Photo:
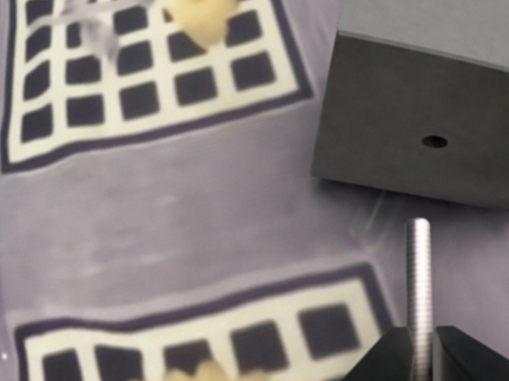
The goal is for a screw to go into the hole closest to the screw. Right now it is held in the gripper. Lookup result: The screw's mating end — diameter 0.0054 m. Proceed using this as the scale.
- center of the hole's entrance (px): [434, 142]
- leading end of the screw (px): [417, 220]
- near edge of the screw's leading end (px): [417, 217]
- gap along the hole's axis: 18.5 mm
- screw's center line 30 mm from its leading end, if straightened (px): [402, 355]
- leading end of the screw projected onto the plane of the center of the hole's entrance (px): [424, 146]
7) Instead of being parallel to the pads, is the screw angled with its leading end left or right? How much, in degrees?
0 degrees
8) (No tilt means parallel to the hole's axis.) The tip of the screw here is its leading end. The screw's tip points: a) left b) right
a
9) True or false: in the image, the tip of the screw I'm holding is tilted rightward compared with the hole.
False
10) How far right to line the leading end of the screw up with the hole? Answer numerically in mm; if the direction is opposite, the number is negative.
2.4
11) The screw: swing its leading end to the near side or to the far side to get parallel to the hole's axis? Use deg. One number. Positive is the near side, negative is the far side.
-4
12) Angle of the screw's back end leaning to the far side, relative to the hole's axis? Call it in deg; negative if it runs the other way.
4
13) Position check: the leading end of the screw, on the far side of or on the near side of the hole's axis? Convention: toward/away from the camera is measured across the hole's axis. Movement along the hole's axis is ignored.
far side
